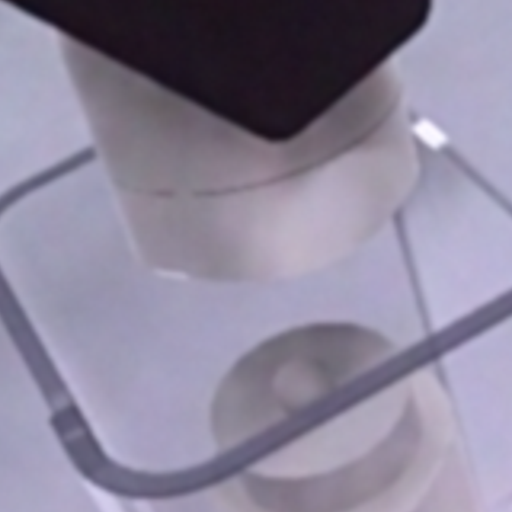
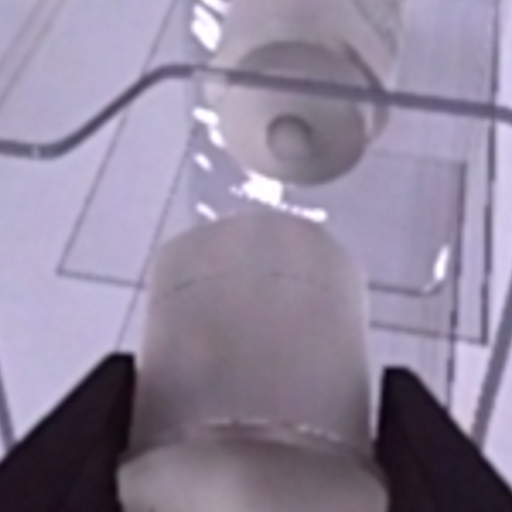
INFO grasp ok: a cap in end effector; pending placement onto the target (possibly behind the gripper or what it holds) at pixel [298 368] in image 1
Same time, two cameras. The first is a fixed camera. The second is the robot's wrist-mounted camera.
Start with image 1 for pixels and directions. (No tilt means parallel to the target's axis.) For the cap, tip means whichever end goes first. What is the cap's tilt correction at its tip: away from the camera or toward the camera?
The tip needs 10° away from the camera.
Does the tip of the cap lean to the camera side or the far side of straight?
It leans to the camera side, by 10°.
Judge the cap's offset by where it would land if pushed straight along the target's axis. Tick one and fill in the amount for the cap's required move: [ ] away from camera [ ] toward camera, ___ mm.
Toward camera, 0.8 mm
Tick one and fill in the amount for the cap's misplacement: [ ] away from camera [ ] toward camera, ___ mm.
Away from camera, 0.8 mm
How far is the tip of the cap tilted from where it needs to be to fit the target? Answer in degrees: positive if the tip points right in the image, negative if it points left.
-3°
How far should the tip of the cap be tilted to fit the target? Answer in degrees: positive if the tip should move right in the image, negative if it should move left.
+3°
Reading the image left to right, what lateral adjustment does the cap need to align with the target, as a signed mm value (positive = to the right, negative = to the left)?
-3.1 mm
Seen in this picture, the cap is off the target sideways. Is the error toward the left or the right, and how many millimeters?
Toward the right, 3.1 mm
